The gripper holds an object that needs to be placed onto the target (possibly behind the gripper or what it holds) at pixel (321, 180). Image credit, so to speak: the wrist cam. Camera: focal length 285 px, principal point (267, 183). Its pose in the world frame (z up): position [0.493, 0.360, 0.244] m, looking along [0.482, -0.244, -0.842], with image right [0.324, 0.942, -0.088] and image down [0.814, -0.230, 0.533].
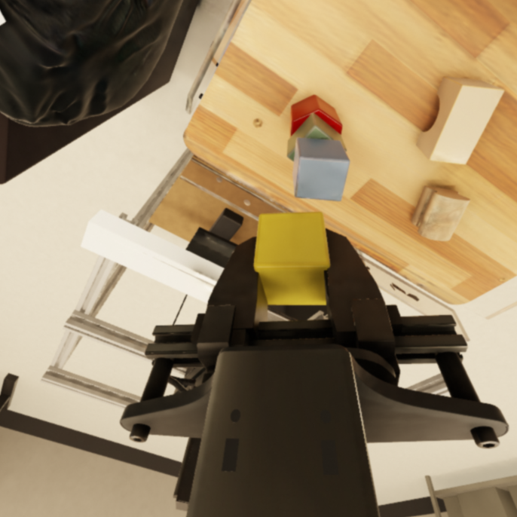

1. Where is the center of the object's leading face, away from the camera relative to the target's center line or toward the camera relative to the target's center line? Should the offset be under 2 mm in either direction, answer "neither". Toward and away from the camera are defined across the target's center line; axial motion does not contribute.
away

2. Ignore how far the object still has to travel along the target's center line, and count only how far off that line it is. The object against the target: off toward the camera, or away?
away

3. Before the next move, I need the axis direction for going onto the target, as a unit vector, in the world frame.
[0.00, 0.00, -1.00]

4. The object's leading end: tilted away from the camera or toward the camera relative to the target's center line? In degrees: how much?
toward, 7°

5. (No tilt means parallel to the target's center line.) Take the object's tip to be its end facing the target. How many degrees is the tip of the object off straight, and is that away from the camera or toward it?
7°, toward the camera

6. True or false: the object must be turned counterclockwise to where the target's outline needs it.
False

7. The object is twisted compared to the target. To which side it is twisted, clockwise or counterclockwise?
Counterclockwise

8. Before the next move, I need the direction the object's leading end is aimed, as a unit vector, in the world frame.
[-0.12, 0.02, -0.99]

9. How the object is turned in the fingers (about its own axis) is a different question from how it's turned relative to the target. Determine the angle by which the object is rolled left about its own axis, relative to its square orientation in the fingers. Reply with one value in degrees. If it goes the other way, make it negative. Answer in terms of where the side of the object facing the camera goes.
-2

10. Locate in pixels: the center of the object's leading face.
(292, 232)

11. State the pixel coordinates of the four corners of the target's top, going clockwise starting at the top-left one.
(299, 156), (351, 160), (341, 202), (294, 198)

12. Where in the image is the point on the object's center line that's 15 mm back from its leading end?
(292, 258)

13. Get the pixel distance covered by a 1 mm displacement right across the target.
1.7

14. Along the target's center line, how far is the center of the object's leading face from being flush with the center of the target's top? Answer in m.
0.0421 m

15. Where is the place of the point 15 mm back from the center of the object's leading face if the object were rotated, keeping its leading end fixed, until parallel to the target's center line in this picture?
(292, 255)

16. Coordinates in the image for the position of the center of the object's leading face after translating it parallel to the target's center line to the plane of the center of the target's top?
(293, 185)

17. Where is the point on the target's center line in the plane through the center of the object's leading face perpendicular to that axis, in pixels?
(327, 227)

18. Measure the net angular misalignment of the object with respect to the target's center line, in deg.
7°
